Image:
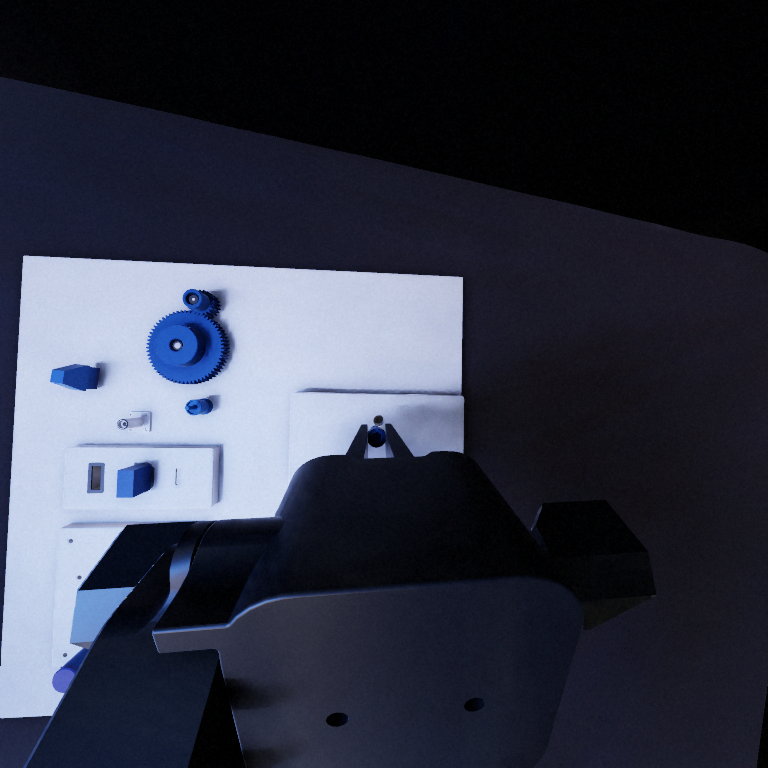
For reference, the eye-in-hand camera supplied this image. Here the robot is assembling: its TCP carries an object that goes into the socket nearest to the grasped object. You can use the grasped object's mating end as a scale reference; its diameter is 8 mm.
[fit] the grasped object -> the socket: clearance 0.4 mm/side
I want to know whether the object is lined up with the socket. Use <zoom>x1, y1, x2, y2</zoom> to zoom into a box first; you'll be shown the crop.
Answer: <zoom>330, 370, 430, 470</zoom>
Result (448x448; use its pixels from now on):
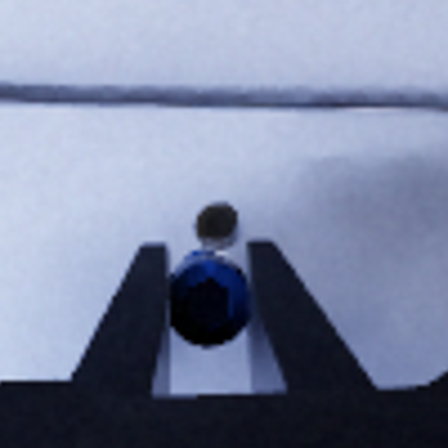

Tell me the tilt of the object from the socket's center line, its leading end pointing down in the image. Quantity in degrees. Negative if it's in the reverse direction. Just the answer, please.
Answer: 0

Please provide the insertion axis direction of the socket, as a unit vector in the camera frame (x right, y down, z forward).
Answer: [-0.06, 0.02, 1.00]

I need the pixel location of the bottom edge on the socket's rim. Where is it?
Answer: x=218, y=250

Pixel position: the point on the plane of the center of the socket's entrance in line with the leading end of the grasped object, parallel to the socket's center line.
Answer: x=199, y=250

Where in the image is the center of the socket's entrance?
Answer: x=218, y=226

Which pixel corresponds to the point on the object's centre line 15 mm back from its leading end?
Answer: x=205, y=287

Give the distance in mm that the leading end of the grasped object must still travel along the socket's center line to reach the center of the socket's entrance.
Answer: Unclear from nearly end-on: probably 18 to 41 mm. A side view would help.

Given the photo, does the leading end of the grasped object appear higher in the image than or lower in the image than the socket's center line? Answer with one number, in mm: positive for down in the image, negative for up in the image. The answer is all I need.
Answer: 4

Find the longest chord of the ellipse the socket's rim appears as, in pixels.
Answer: 47 px

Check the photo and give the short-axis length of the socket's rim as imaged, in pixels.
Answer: 46 px

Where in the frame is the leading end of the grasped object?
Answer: x=202, y=271

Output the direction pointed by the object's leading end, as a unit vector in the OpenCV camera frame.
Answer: [-0.07, 0.02, 1.00]

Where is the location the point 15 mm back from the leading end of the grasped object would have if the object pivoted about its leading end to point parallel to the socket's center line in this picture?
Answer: x=204, y=287

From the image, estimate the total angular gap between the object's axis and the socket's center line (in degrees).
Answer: 1°
